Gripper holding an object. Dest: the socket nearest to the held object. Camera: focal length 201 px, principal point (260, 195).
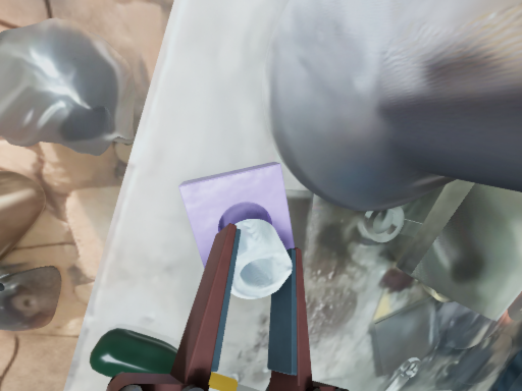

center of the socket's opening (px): (245, 228)
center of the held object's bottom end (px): (250, 243)
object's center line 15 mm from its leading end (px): (254, 258)
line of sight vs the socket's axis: 24°
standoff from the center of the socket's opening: 17.7 mm
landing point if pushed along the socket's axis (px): (247, 232)
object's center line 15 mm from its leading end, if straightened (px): (253, 255)
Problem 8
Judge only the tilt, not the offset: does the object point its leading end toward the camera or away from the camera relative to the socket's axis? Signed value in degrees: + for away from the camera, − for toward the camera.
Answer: -11
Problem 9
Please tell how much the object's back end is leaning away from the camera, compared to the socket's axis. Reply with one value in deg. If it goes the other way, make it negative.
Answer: +11
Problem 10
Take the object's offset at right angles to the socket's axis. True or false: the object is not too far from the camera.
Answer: False
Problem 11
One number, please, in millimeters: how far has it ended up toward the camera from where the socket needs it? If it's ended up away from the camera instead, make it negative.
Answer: -3.7 mm
